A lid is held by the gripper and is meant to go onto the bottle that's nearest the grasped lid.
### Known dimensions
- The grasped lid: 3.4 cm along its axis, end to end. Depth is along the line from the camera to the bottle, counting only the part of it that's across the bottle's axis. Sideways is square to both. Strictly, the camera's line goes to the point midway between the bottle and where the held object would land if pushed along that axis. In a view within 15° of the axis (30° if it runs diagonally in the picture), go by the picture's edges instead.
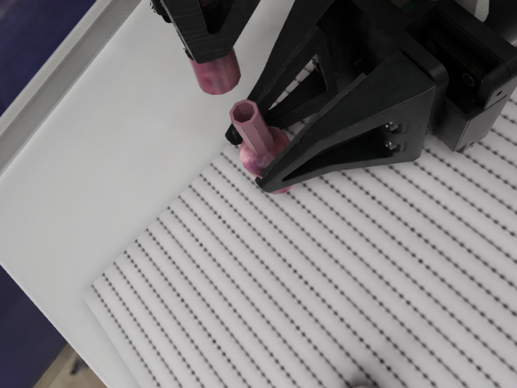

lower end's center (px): [219, 79]
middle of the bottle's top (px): [243, 112]
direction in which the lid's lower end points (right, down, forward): [0.13, 0.41, 0.90]
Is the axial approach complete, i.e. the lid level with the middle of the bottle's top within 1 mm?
no
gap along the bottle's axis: 15.4 mm
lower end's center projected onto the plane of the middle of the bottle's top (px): [233, 101]
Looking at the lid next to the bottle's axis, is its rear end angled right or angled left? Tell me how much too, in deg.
right, 9°
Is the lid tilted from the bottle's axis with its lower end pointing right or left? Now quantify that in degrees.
left, 9°
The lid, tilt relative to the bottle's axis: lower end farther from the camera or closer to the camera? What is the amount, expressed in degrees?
closer, 1°
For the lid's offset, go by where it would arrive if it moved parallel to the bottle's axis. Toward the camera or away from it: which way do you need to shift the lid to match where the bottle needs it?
Toward
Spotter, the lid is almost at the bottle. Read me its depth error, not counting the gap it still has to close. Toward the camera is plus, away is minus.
-7.2 mm
